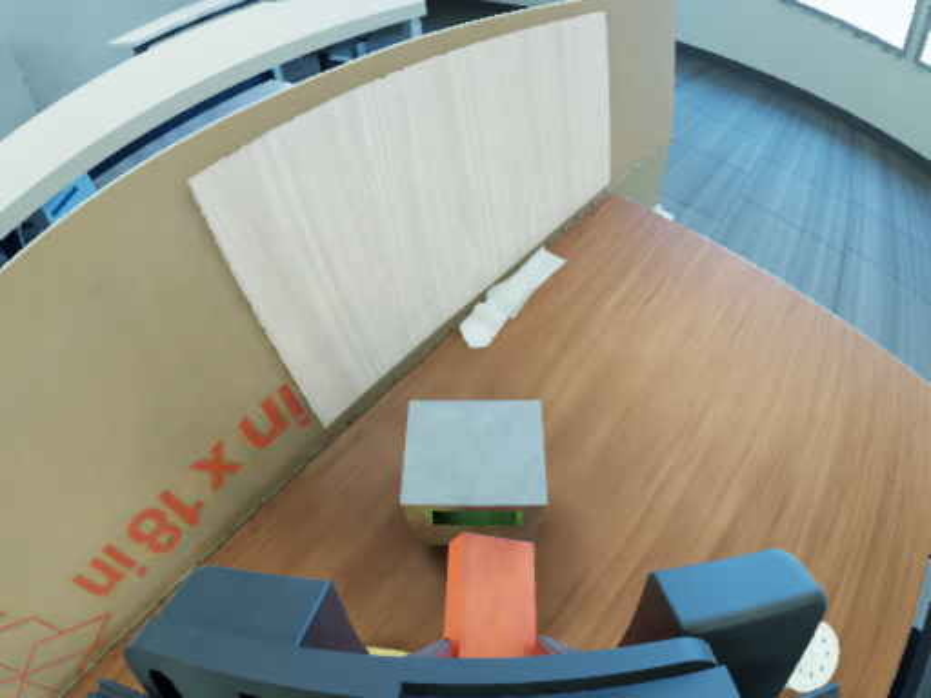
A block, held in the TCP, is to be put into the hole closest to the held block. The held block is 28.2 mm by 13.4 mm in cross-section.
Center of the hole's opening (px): (474, 518)
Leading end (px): (491, 542)
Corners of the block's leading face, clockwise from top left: (448, 542), (463, 531), (534, 542), (516, 552)
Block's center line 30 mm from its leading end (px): (490, 622)
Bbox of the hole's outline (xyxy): [427, 510, 520, 525]
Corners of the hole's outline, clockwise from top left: (427, 510), (520, 511), (517, 525), (432, 524)
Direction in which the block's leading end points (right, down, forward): [0.03, -0.73, 0.68]
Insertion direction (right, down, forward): [0.02, -0.79, 0.61]
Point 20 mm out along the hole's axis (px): (473, 570)
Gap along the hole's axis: 9.5 mm
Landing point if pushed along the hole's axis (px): (491, 518)
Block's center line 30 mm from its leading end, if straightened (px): (491, 623)
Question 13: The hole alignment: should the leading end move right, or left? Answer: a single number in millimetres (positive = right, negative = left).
-6.4
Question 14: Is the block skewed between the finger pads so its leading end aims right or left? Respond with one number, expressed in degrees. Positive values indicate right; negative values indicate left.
2
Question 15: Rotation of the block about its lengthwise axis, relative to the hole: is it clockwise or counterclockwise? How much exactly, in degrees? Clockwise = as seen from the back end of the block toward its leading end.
Clockwise, 26 deg
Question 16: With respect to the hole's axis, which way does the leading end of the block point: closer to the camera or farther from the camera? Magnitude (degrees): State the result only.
Farther, 5 deg
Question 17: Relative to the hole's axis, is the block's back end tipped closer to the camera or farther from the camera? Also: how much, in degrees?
Closer, 5 deg
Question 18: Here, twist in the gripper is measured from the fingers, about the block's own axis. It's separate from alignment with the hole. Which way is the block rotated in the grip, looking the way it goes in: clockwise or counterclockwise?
clockwise
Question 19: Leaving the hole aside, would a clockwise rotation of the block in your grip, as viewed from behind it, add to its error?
Yes
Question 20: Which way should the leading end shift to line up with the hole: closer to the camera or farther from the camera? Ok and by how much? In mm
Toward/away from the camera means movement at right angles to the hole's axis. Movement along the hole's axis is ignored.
Can't tell exactly from this view: probably between 9.0 mm closer and 2.0 mm farther. A closer look or another angle would help.
